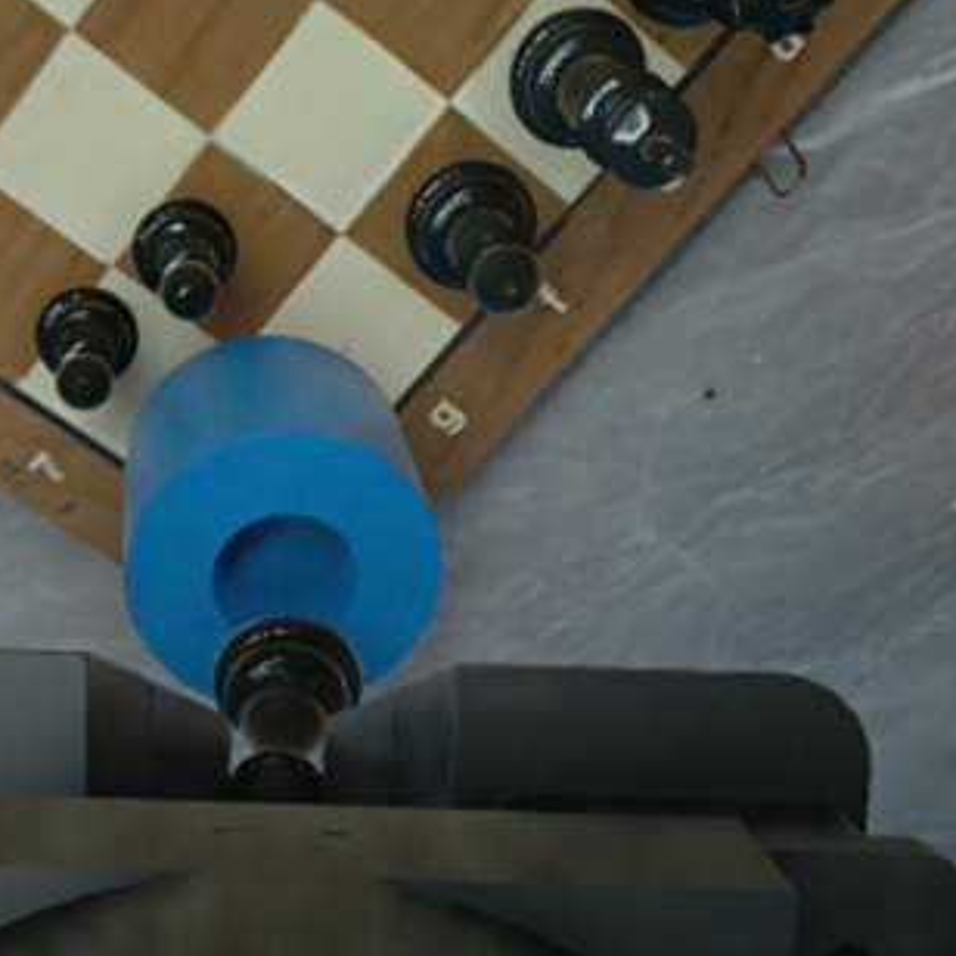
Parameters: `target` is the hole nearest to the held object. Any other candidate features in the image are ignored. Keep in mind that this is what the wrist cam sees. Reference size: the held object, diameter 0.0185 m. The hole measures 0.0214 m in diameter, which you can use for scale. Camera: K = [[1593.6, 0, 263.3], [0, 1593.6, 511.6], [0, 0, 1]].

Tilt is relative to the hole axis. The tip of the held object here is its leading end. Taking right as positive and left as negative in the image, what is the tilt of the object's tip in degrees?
9°
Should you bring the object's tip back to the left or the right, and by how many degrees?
The left, 9°
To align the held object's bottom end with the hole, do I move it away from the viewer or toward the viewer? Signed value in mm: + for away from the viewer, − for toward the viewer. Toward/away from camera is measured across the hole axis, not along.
7.1
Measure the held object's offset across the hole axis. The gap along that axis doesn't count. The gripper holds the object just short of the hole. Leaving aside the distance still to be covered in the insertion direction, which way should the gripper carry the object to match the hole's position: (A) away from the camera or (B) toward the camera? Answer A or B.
A
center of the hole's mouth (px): (285, 579)
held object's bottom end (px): (288, 674)
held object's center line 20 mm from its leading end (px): (278, 776)
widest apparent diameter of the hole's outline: 148 px
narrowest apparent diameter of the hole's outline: 127 px
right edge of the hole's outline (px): (358, 567)
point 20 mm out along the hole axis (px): (298, 653)
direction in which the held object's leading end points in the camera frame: [0.07, -0.49, 0.87]
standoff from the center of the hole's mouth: 35.6 mm
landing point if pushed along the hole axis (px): (266, 538)
